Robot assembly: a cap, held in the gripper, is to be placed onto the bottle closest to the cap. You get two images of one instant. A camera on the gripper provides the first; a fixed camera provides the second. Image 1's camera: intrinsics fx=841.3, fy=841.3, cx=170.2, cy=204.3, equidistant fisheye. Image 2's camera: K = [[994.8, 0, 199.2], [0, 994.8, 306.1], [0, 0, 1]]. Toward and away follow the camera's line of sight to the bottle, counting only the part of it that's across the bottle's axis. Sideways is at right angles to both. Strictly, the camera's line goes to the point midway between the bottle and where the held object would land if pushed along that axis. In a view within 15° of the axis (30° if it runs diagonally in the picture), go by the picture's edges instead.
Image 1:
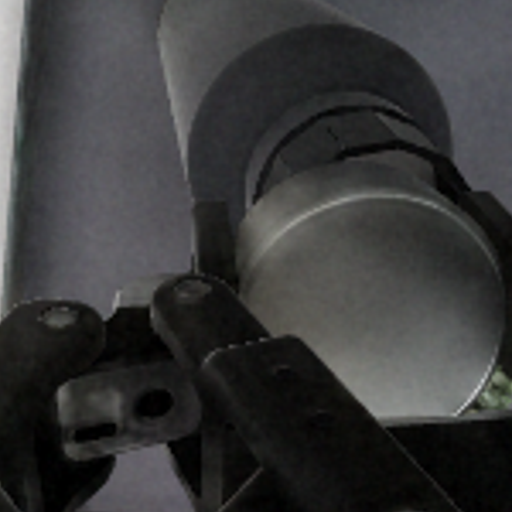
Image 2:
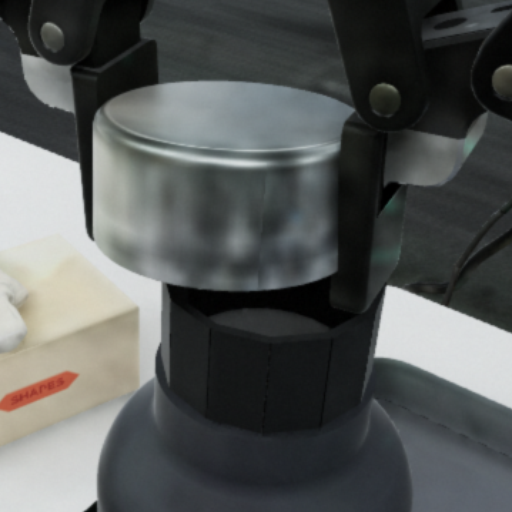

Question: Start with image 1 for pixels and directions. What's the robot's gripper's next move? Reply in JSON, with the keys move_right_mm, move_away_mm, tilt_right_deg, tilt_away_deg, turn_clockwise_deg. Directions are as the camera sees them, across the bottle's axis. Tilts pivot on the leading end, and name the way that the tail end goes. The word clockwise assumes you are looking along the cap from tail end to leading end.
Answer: {"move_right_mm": 10.1, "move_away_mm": 0.3, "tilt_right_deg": -1, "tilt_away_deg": 9, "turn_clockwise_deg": 0}
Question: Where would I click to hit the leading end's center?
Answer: (349, 288)
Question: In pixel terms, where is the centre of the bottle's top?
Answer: (382, 243)
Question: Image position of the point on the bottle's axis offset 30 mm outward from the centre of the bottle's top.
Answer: (428, 314)
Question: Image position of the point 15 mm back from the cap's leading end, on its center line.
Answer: (363, 314)
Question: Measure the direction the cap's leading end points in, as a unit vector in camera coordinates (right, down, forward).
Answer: [0.03, -0.22, 0.97]
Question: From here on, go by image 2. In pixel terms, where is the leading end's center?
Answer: (225, 235)
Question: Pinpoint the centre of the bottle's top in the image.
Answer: (274, 274)
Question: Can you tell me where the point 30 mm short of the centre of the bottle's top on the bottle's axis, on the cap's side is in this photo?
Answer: (286, 135)
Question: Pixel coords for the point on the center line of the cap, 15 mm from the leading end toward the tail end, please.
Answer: (229, 159)
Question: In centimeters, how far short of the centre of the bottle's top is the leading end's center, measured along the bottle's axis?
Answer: 0.9 cm
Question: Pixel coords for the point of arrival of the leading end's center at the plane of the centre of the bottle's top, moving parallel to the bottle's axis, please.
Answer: (223, 273)
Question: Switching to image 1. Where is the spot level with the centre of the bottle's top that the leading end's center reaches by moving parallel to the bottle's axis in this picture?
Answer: (338, 268)
